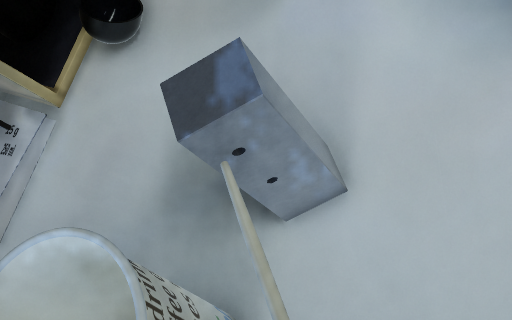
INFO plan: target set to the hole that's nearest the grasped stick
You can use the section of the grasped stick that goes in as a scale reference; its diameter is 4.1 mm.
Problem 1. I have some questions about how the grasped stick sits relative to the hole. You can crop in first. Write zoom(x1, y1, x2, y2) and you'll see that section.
zoom(190, 140, 290, 240)
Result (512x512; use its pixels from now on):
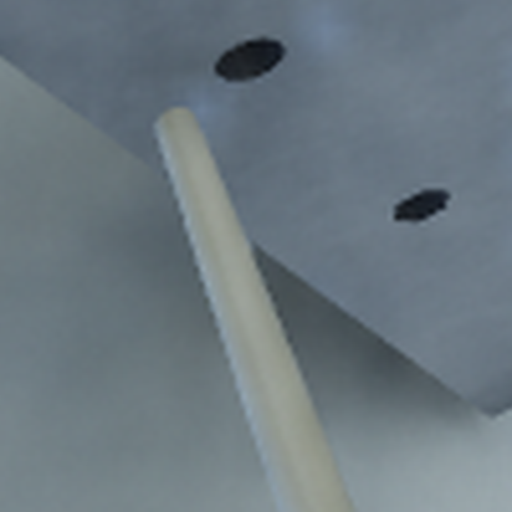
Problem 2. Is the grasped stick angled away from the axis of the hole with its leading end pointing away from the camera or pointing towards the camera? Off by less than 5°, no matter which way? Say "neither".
Away
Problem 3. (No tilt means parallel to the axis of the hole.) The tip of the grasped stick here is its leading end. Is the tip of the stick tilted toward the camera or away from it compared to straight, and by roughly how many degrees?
Away from the camera, 12.0°
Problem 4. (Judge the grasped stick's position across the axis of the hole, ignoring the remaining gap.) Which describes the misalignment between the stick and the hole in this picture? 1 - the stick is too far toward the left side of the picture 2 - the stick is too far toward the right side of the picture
1
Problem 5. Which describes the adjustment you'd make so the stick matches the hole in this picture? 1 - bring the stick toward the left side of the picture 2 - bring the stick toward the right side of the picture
2
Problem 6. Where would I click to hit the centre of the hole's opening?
[249, 60]
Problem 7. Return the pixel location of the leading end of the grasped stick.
[174, 119]
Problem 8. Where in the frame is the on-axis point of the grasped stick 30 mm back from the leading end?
[282, 415]
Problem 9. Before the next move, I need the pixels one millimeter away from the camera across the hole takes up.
6.5
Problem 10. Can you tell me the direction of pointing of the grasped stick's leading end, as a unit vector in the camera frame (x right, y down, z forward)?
[-0.29, -0.70, 0.66]
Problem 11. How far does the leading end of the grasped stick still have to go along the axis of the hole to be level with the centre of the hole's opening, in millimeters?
2.9 mm
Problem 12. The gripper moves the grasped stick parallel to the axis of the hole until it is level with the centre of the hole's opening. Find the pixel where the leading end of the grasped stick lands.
[164, 89]
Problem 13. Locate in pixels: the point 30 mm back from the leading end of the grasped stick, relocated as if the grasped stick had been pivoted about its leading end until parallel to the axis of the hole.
[291, 458]
